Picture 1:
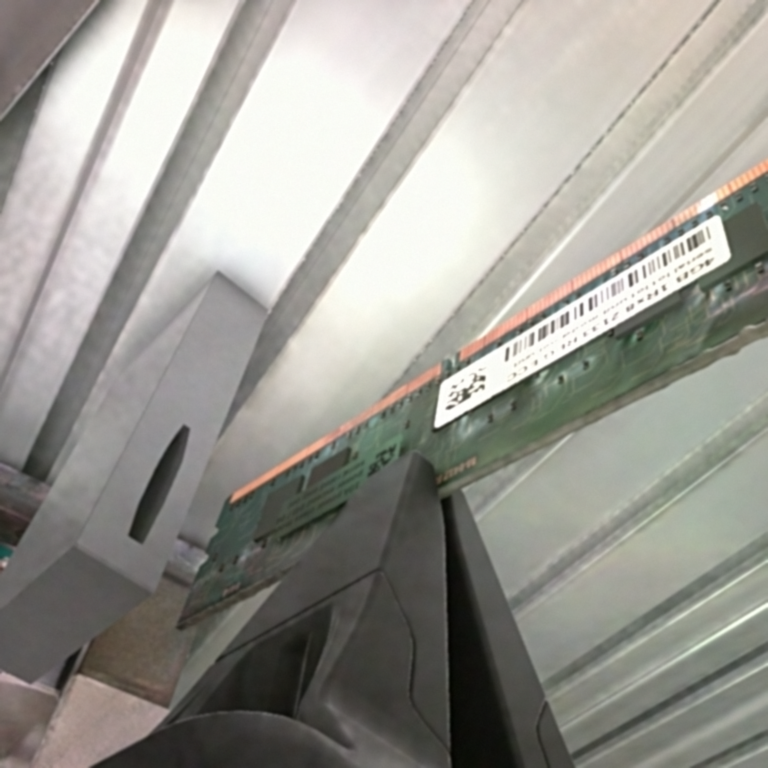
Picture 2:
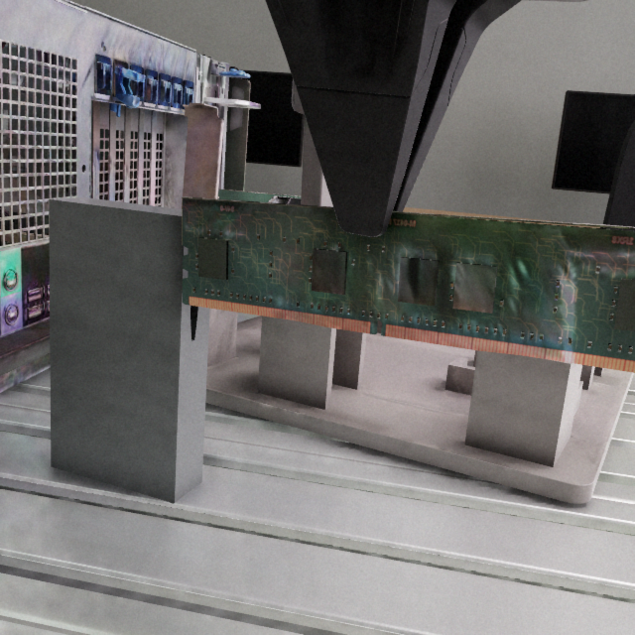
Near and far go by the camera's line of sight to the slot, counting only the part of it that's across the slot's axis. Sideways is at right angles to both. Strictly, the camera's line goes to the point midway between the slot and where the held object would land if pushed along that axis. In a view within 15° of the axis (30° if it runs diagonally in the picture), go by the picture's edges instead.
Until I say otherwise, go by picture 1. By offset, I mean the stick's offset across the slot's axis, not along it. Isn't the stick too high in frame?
No
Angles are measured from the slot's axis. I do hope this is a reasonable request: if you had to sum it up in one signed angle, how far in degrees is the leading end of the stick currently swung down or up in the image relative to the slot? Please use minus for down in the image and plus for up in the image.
+4.4°
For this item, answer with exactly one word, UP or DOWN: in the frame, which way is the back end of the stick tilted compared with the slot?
DOWN
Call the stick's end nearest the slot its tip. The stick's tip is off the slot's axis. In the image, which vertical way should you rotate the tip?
Down
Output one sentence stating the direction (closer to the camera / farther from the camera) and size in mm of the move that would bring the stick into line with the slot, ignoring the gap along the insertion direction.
Move it 7.9 mm farther from the camera.
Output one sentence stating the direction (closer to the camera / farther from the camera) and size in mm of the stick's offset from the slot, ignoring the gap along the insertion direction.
The stick is 7.9 mm closer to the camera.
